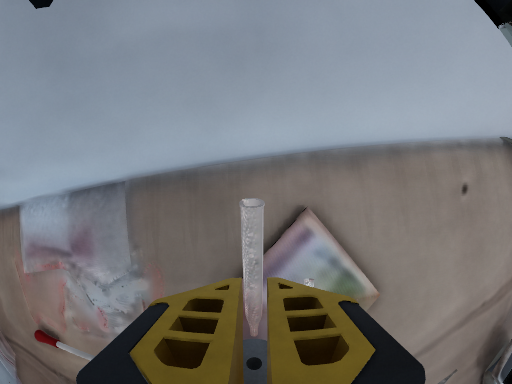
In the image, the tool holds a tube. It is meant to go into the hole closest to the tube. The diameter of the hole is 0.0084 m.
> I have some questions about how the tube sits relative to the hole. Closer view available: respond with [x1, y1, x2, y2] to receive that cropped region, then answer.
[210, 274, 320, 384]
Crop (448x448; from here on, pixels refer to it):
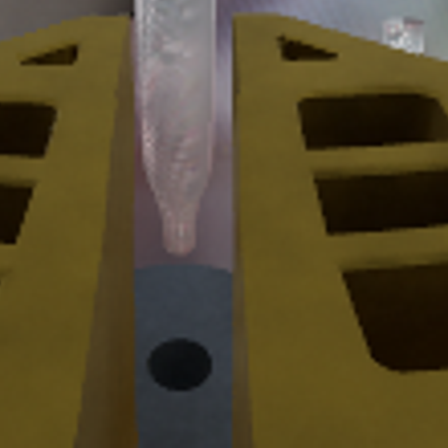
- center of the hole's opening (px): [179, 364]
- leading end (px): [179, 242]
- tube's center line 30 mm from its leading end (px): [176, 46]
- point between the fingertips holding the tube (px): [182, 46]
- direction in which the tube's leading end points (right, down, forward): [0.00, 0.94, 0.35]
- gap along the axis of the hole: 3.38 cm
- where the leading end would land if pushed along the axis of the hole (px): [181, 377]
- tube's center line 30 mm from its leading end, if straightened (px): [176, 48]
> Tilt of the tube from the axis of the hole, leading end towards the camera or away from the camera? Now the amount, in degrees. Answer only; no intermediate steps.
0°
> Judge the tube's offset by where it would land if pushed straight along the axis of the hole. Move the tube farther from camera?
Yes
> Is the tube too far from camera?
No
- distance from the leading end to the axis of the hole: 0.22 cm
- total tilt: 0°
